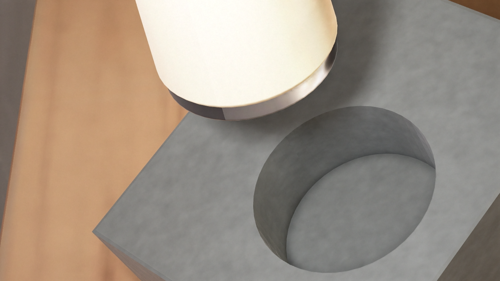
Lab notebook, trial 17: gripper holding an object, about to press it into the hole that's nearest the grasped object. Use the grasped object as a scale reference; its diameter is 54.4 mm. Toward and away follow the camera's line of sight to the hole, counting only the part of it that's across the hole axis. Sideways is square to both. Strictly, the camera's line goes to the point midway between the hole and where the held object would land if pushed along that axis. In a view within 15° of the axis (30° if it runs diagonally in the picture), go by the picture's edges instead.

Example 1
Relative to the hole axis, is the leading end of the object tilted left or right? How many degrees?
left, 12°
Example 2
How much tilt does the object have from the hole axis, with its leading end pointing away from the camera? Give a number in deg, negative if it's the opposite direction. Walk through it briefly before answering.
Leading end at (250, 57)
10 mm back along its center line: (242, 32)
If it were straight, that would be at (237, 37)
The difference has a component of 2.4 px away from the camera
At about 2.47 px/mm, that's 2.4 / 2.47 = 1.0 mm
Its back end leans asin(1.0 / 10) = 6° that way, so its leading end points towards the camera
Final answer: -6
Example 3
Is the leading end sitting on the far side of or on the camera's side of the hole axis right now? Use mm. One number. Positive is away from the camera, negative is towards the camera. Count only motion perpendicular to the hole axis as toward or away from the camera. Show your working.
Leading end at (250, 57), hole at (342, 186)
Gap along the axis ≈ 36.7 mm
Pushed straight in, it lands at (293, 123)
Its miss has a component of 78.8 px away from the camera
Scale that way ≈ 2.55 px/mm
Offset = 78.8 / 2.55 = 30.9 mm
Final answer: 30.9
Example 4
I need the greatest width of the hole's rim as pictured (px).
192 px
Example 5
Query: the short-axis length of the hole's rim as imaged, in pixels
155 px
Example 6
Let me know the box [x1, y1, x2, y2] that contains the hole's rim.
[253, 106, 435, 272]
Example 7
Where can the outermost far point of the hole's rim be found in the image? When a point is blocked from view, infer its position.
(301, 124)
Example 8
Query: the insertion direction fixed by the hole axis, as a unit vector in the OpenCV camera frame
[0.38, 0.52, 0.76]
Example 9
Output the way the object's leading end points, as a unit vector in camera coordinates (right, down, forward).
[0.22, 0.69, 0.69]
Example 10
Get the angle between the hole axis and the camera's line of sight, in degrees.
36°
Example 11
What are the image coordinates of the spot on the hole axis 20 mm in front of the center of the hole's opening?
(320, 152)
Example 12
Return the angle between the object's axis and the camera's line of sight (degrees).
50°
